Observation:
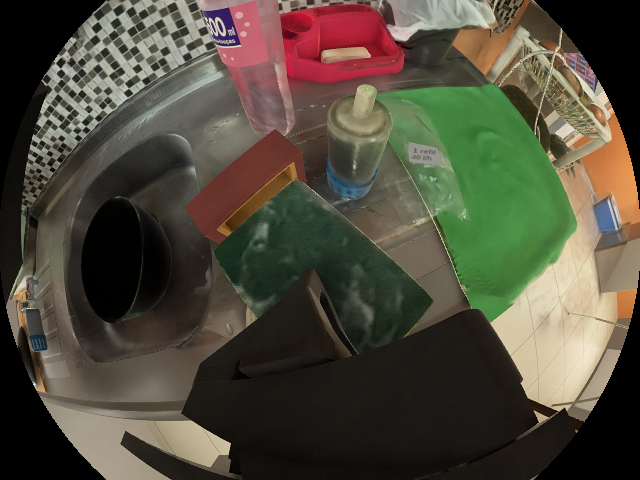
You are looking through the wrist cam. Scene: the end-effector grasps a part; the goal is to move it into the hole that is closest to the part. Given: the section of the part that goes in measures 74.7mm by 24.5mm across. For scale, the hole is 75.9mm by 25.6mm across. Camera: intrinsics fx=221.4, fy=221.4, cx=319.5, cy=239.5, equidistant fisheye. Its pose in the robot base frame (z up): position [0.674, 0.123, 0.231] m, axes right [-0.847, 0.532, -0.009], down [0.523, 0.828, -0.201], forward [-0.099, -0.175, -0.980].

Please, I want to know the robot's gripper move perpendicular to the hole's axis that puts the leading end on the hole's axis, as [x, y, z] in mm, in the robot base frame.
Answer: [-10.8, -2.2, -34.1]

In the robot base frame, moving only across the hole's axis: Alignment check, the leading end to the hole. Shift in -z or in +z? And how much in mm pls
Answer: 34.1 mm -z

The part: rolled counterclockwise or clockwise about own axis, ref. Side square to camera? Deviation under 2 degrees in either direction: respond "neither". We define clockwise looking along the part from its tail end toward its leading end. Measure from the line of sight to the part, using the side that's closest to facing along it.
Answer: neither

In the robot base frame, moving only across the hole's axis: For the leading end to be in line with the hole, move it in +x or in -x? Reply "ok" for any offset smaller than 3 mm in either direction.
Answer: -x

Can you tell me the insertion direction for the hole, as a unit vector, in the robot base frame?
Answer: [0.20, -0.98, 0.00]

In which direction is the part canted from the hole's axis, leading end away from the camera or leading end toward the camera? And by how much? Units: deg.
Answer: 12.5 degrees away

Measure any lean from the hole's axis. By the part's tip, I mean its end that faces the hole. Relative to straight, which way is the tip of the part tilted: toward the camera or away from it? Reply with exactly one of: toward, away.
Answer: away

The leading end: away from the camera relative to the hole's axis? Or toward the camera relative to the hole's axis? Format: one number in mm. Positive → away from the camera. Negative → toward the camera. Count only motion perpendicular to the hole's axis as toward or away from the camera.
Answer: -34.4
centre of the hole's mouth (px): [259, 200]
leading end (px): [259, 220]
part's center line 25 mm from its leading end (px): [280, 245]
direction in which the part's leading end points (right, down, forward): [-0.67, -0.65, 0.36]
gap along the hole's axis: 29.1 mm
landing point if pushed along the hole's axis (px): [235, 193]
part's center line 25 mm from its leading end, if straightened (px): [283, 247]
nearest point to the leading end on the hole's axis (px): [280, 223]
